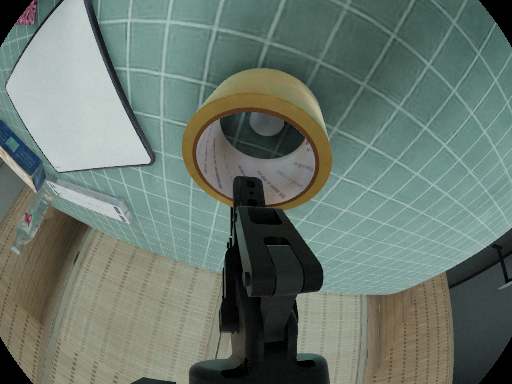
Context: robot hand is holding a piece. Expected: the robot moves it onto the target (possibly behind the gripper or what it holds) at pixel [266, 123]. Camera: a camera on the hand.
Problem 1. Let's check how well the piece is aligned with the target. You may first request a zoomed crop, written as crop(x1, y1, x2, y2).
crop(170, 50, 340, 220)
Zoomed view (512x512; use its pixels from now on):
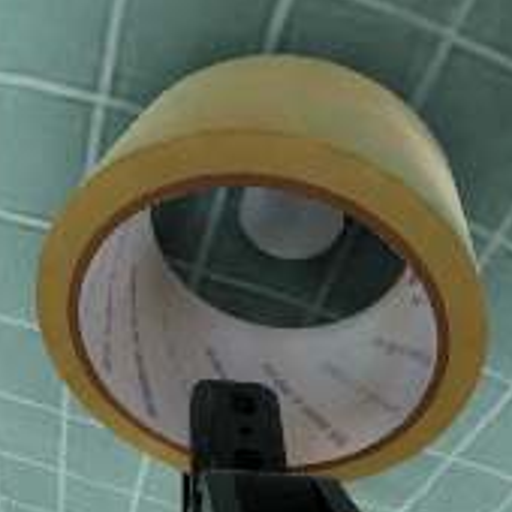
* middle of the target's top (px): (289,220)
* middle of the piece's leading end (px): (281,223)
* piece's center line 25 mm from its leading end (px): (270,273)
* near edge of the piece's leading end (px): (319,58)
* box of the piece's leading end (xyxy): [114, 54, 457, 353]
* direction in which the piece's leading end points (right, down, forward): [0.14, -0.74, 0.66]
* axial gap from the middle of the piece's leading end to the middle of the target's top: 2 mm
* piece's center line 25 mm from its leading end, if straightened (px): (269,275)
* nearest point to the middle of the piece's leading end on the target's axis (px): (289,222)
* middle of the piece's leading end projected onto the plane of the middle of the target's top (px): (282,220)
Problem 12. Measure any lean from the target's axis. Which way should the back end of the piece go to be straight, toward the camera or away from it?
Away from the camera, by 2°.
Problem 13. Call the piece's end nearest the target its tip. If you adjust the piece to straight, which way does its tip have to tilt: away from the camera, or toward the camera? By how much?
Toward the camera, 2 degrees
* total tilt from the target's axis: 2 deg
